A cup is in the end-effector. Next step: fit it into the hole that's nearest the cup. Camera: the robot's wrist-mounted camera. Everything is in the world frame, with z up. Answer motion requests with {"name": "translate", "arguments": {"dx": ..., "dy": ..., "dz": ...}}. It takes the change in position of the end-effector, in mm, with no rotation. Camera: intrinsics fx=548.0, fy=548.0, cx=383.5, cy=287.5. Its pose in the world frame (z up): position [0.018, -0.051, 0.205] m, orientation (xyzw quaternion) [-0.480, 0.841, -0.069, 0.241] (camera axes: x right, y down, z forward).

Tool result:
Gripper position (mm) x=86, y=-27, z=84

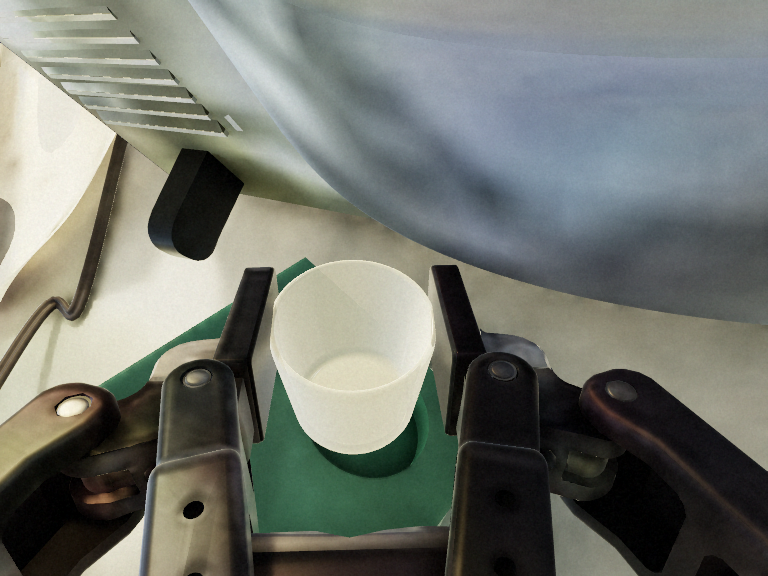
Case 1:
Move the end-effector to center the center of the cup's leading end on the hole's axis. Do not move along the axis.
{"name": "translate", "arguments": {"dx": -2, "dy": -4, "dz": -4}}
